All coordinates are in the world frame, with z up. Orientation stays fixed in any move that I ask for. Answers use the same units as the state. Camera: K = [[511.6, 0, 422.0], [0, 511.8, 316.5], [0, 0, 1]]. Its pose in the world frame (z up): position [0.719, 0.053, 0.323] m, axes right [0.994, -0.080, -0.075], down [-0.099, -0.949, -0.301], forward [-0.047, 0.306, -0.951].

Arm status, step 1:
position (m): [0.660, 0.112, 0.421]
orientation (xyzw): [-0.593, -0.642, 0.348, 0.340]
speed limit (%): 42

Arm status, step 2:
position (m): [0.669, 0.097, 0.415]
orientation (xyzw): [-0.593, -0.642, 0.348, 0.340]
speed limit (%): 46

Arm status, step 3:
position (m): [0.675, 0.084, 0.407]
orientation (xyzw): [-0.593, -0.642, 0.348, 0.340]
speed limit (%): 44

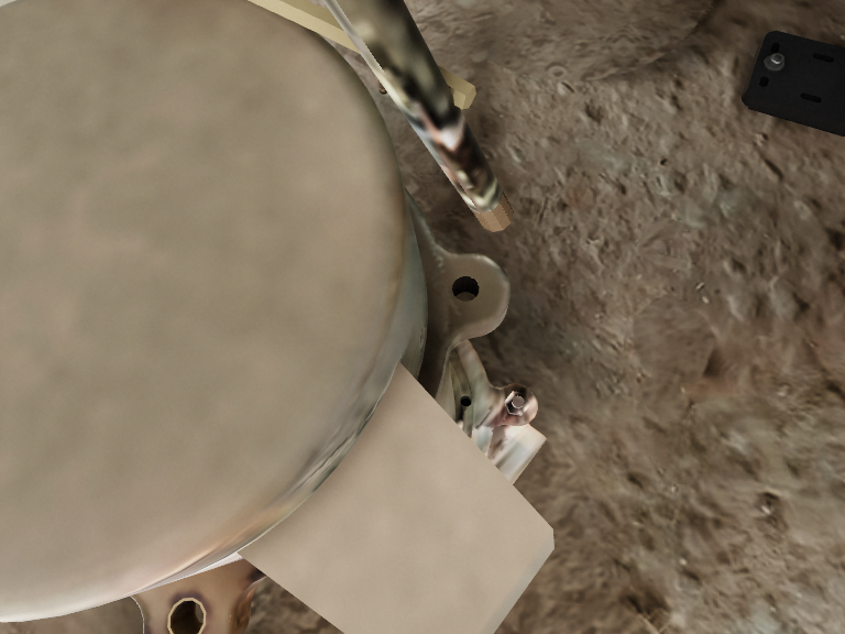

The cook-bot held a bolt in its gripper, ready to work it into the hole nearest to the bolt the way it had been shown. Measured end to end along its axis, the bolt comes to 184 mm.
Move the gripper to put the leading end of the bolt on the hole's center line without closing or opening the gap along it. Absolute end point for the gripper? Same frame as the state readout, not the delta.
[0.670, 0.086, 0.407]
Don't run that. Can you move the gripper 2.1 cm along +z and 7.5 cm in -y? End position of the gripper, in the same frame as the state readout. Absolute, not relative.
[0.675, 0.009, 0.428]
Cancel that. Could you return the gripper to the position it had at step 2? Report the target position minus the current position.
[-0.006, 0.013, 0.008]
